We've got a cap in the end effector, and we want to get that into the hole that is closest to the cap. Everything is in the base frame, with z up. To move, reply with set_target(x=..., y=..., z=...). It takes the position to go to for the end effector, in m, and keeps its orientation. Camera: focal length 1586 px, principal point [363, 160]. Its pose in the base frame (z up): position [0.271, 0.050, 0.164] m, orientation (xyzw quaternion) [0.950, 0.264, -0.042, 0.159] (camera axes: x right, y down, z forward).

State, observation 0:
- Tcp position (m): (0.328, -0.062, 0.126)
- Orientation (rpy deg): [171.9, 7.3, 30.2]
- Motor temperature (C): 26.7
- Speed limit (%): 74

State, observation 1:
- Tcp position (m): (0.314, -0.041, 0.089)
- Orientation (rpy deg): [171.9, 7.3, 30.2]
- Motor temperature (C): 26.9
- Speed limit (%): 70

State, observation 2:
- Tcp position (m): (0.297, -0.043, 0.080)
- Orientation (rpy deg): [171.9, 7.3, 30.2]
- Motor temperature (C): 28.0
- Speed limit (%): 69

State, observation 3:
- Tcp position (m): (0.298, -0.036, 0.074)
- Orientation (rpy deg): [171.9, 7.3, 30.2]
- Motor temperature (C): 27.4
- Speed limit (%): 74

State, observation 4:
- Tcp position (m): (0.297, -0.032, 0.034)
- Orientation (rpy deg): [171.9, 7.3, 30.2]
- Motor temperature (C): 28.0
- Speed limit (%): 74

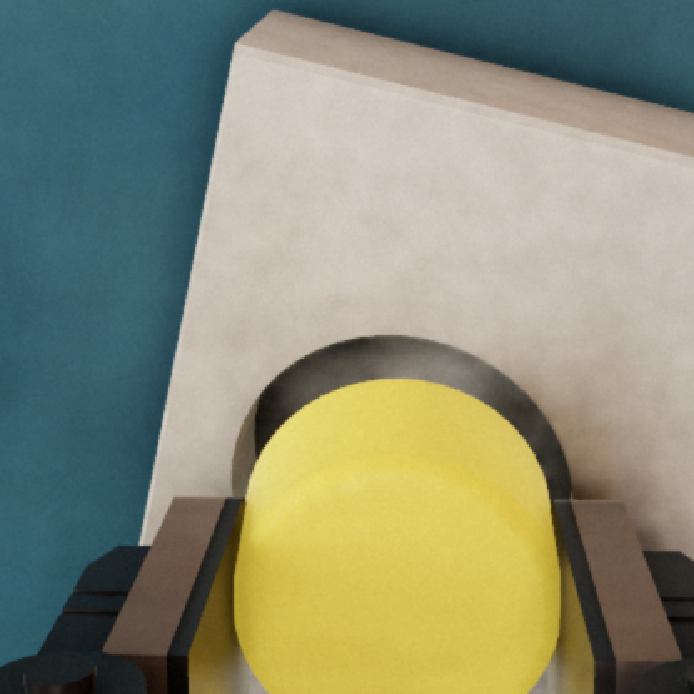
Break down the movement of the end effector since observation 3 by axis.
(-0.001, 0.004, -0.040)
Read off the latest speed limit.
74%
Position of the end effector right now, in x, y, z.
(0.297, -0.032, 0.034)
